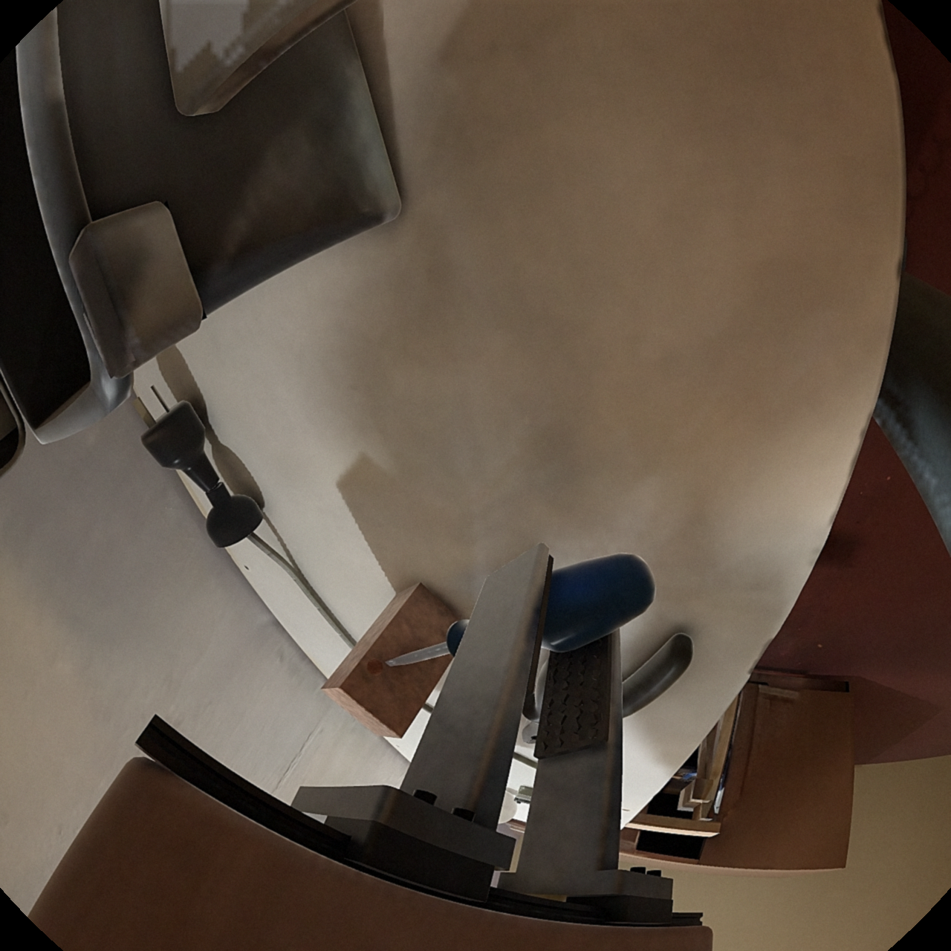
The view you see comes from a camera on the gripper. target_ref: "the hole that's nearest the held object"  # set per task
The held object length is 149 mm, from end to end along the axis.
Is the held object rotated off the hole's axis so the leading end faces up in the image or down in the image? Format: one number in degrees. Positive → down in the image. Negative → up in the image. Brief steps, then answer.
Leading end at (388, 664)
50 mm back along its center line: (442, 648)
If it were straight, that would be at (439, 652)
The difference has a component of 3.3 px up in the image
At about 2.33 px/mm, that's 3.3 / 2.33 = 1.4 mm
Its back end leans asin(1.4 / 50) = 2° that way, so its leading end points down in the image
=> 2

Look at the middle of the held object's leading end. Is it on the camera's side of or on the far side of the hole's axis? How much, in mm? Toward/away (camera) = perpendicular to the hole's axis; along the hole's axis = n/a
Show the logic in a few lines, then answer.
Leading end at (388, 664), hole at (375, 666)
Gap along the axis ≈ 1.1 mm
Pushed straight in, it lands at (387, 664)
Its miss has a component of 12.4 px away from the camera
Scale that way ≈ 1.75 px/mm
Offset = 12.4 / 1.75 = 7.1 mm
=> far side, 7.1 mm

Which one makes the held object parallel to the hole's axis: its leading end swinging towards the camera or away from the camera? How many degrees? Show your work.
Leading end at (388, 664)
50 mm back along its center line: (442, 648)
If it were straight, that would be at (439, 652)
The difference has a component of 3.5 px away from the camera
At about 1.98 px/mm, that's 3.5 / 1.98 = 1.8 mm
Its back end leans asin(1.8 / 50) = 2° that way, so its leading end points towards the camera
=> away, 2°
